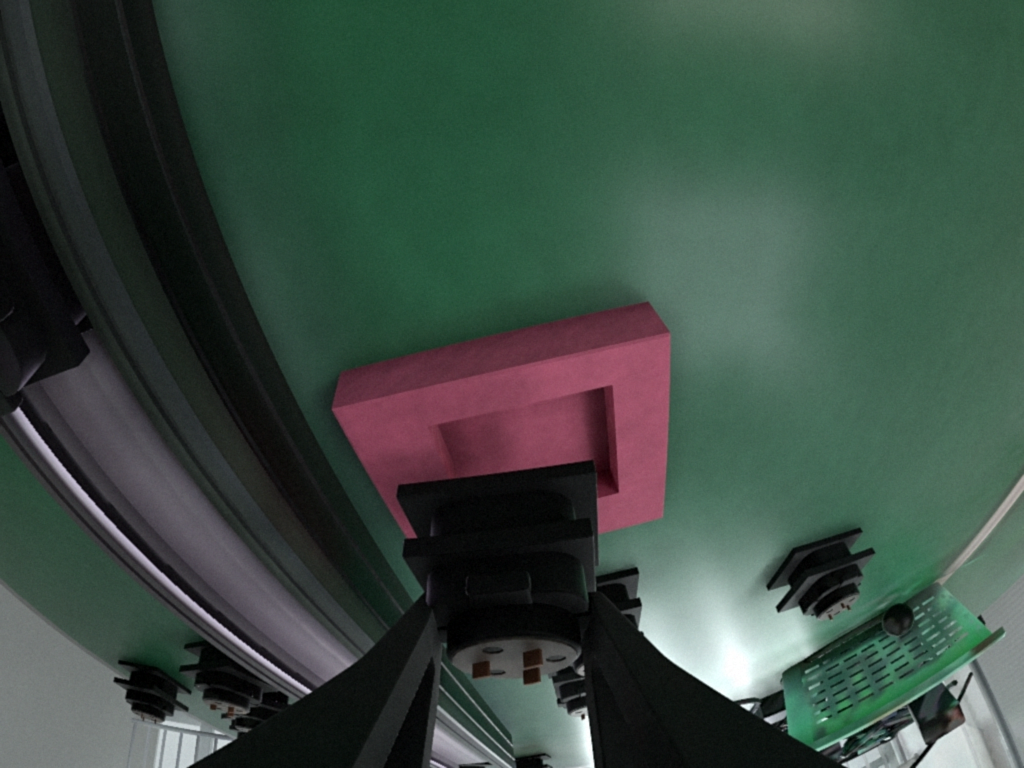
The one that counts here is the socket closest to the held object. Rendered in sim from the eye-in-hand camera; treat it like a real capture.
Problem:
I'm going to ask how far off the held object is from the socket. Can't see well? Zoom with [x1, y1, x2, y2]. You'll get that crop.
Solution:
[270, 238, 800, 768]
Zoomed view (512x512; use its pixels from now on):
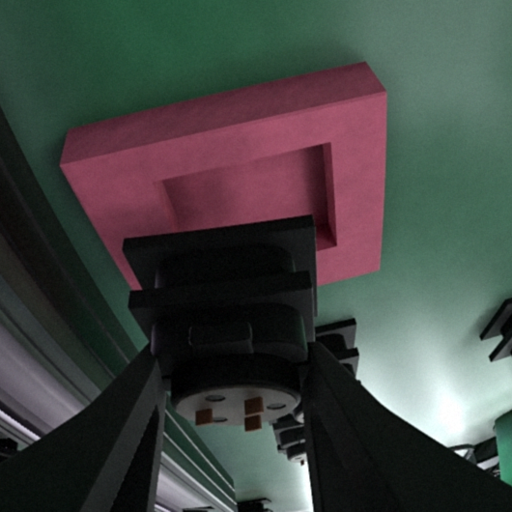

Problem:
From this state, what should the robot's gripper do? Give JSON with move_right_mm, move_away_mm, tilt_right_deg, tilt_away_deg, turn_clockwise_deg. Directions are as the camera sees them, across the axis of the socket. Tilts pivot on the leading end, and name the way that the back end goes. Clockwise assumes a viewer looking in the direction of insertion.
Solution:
{"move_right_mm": 9.3, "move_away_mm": -1.9, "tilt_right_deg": 4, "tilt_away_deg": 0, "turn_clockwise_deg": -2}

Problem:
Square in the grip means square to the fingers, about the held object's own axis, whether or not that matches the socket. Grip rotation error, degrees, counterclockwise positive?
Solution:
+9°

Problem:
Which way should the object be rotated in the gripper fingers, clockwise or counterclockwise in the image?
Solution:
Clockwise

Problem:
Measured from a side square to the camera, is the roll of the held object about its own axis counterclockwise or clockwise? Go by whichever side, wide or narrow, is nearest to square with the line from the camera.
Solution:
counterclockwise
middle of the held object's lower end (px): [229, 277]
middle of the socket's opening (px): [254, 218]
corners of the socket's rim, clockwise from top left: [151, 181], [331, 141], [337, 246], [193, 278]
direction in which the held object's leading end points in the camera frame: [-0.05, -0.63, 0.78]
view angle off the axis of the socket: 48 degrees
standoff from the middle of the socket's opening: 17 mm
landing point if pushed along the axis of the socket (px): [222, 228]
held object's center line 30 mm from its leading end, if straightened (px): [245, 383]
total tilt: 4 degrees
